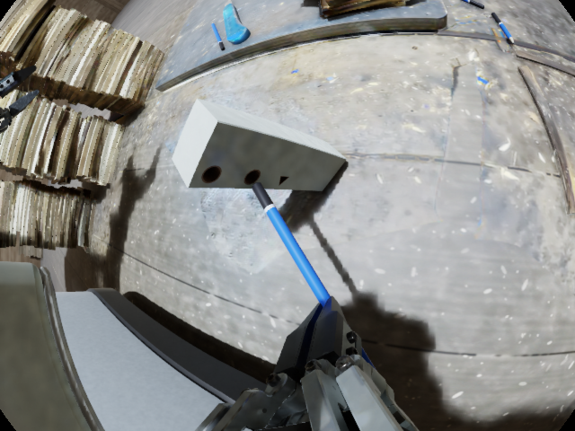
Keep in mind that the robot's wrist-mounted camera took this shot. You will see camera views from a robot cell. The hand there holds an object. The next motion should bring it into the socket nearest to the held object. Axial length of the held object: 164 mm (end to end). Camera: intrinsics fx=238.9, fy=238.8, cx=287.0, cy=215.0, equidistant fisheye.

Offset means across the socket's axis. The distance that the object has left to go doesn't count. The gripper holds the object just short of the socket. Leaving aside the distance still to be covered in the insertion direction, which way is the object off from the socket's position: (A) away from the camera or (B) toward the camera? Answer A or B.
A

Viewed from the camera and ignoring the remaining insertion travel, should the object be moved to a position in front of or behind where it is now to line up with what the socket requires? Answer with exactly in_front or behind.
in_front

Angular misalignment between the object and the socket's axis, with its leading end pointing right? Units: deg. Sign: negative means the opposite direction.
8

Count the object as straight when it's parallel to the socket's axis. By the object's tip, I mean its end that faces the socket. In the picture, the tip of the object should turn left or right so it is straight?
left

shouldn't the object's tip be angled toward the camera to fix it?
no

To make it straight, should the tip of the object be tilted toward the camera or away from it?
The tip should be tilted 4° away from the camera.

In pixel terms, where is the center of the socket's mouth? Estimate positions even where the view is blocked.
[252, 177]

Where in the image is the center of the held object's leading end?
[255, 184]

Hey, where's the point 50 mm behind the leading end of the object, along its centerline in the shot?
[292, 246]

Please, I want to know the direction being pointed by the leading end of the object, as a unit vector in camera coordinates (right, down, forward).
[-0.50, -0.80, 0.33]

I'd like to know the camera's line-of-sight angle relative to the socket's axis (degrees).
54°

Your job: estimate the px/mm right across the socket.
1.5

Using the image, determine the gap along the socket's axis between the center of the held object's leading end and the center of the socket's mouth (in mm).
2.0 mm

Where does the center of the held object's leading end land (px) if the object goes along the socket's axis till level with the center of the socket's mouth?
[254, 182]
